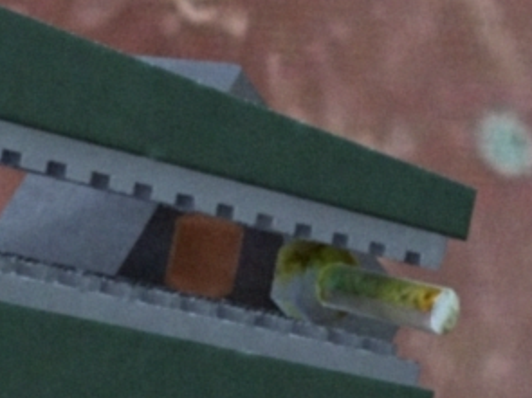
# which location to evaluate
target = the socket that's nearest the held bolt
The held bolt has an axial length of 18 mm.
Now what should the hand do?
Swing the held bolt's rear end 5° away from the camera, pivoting on its leading end. Move the held bolt 0.6 mm towards the camera. Then slide it straight in.
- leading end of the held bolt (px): (301, 277)
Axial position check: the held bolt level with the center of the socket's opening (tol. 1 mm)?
no
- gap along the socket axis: 11.5 mm
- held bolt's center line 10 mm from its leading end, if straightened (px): (388, 293)
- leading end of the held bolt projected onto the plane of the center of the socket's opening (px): (208, 259)
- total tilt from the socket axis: 5°
